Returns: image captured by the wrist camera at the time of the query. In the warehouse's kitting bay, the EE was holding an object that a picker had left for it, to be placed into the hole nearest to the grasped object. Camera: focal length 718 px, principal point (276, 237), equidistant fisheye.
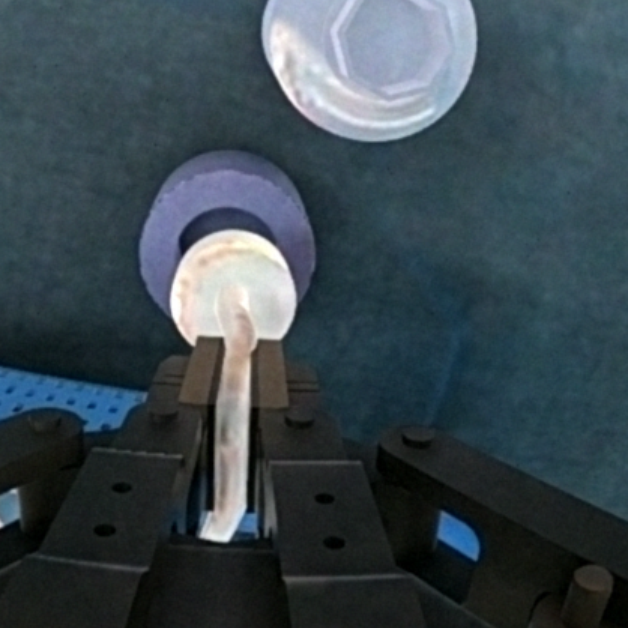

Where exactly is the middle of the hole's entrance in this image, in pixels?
(226, 257)
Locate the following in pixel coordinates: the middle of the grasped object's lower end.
(233, 285)
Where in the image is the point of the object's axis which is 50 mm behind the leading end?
(233, 351)
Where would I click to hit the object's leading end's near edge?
(235, 229)
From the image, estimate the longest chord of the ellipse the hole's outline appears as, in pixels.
105 px
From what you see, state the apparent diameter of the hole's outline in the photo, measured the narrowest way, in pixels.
99 px
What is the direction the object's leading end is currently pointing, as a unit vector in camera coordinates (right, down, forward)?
[-0.06, -0.20, 0.98]
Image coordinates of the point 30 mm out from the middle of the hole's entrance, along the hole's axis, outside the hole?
(225, 293)
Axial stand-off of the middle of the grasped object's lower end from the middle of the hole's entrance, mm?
31.7 mm
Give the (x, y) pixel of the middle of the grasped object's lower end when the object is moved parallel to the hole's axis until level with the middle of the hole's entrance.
(234, 248)
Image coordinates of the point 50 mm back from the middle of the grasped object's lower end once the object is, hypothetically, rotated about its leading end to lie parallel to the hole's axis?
(231, 372)
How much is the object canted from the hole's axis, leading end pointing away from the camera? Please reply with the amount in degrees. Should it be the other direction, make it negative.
5
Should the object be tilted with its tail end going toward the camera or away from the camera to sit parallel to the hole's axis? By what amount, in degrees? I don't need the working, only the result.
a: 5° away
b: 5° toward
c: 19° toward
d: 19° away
a
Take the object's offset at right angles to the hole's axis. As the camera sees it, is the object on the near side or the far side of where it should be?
the near side
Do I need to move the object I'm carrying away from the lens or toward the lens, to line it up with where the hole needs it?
I need to move it away from the lens.
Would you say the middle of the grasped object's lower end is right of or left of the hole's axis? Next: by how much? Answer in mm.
right, 2.1 mm
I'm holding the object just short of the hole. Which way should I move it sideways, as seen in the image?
Left.
